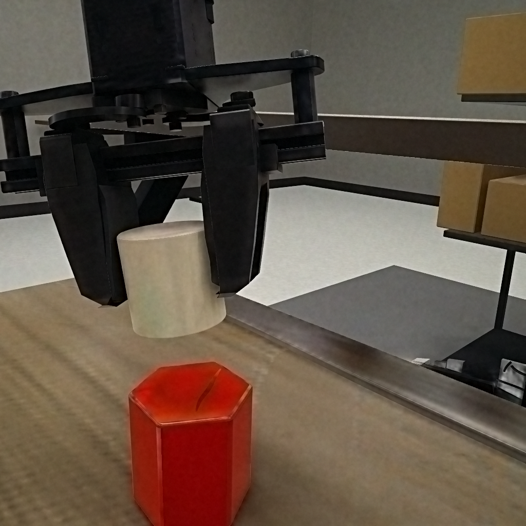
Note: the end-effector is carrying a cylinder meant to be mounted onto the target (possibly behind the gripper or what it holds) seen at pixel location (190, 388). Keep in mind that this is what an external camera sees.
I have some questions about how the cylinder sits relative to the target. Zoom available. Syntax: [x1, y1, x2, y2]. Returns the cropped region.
[90, 170, 370, 450]
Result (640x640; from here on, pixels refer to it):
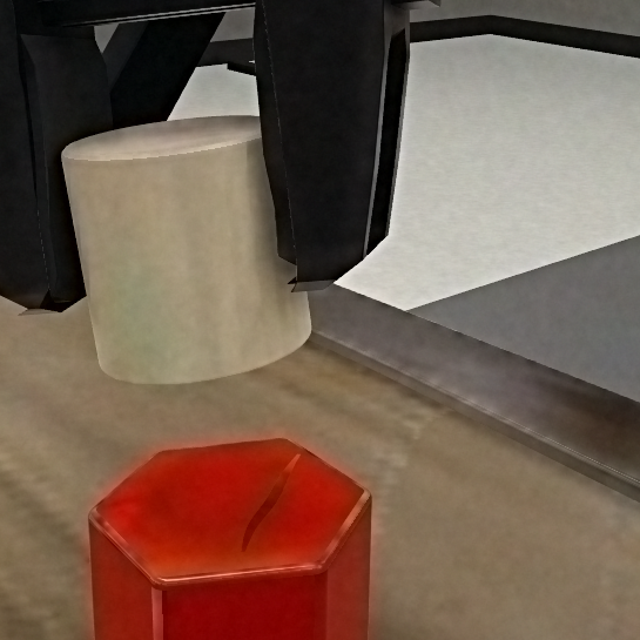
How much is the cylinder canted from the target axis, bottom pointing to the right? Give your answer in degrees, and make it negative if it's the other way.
8
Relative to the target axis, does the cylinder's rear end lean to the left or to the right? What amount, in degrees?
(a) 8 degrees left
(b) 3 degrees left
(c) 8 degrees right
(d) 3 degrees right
a
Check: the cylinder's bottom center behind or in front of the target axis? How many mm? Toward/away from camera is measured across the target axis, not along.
In front, 1 mm
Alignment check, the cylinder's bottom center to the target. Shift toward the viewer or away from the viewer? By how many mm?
Away, 1 mm
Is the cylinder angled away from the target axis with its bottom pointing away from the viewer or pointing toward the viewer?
Toward
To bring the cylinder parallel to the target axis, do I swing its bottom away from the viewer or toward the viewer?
Away
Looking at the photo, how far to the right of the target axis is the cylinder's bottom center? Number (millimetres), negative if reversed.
-3
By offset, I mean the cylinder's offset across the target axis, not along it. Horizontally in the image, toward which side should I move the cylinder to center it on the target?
The right.
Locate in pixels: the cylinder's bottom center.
[207, 345]
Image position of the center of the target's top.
[231, 499]
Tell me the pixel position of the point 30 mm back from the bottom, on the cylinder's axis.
[173, 133]
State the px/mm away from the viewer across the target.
3.5
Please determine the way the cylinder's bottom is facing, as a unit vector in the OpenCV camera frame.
[0.11, 0.97, 0.23]
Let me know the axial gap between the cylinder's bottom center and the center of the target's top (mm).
25 mm
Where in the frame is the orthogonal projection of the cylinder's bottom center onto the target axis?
[229, 341]
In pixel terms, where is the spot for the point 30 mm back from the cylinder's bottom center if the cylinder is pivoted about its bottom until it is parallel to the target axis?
[203, 134]
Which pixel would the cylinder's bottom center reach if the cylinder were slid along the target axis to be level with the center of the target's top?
[210, 505]
